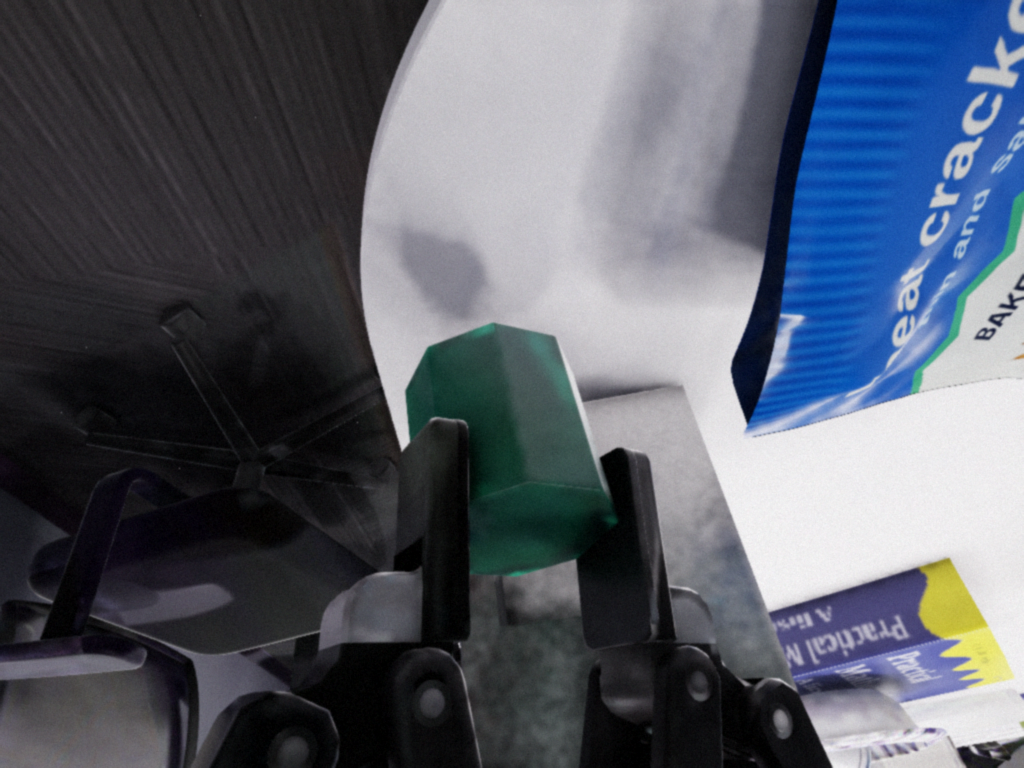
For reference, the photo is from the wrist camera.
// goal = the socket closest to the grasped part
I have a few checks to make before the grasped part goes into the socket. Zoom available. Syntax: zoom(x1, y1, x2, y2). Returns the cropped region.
zoom(340, 350, 720, 730)
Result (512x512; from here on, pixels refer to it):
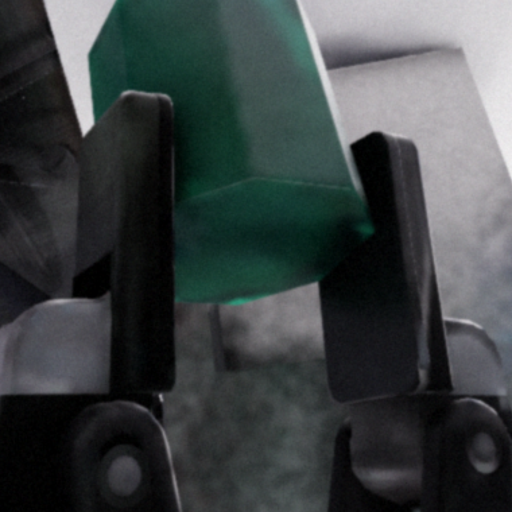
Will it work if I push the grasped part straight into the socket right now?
No. Swing the grasped part's tail end 12° to the right, pivoting on its leading end. Turn it 3° clockwise, as seen from its tail end. Shift the grasped part 5.0 mm to the right and 1.4 mm further from the camera. Then slide it straight in.
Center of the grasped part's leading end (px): (257, 187)
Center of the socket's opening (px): (297, 255)
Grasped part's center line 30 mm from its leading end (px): (197, 103)
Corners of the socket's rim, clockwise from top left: (193, 181), (369, 150), (419, 342), (214, 376)
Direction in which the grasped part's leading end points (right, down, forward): [0.33, 0.55, 0.77]
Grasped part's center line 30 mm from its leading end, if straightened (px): (236, 92)
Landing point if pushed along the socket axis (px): (275, 265)
